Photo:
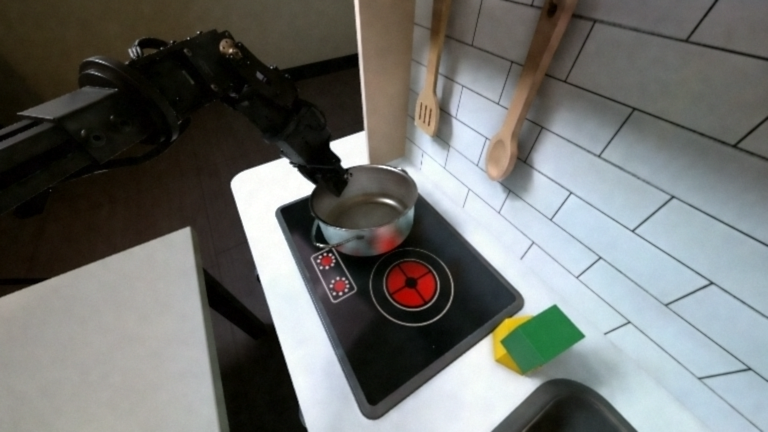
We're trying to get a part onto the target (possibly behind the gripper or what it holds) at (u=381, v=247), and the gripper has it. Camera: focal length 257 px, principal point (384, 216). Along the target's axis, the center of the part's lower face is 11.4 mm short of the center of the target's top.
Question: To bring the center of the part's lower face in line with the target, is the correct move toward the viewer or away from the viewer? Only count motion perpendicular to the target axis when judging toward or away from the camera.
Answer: toward
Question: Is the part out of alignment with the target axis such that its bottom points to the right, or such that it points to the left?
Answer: right
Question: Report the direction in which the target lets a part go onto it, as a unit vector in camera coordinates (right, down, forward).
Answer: [0.01, 0.65, 0.76]
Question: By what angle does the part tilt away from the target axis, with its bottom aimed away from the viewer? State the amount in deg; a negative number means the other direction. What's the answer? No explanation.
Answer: -8
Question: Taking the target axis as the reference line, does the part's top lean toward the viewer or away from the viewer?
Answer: away
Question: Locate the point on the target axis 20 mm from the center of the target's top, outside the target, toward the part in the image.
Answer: (381, 237)
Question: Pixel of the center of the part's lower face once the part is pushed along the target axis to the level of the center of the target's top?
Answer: (369, 231)
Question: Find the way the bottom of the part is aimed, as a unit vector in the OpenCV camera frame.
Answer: [0.08, 0.74, 0.66]
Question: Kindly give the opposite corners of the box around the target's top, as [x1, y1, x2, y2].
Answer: [278, 165, 519, 409]
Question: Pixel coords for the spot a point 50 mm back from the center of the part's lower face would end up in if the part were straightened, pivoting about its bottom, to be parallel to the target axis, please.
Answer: (366, 197)
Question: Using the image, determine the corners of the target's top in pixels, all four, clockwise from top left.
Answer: (278, 208), (387, 165), (519, 299), (370, 409)
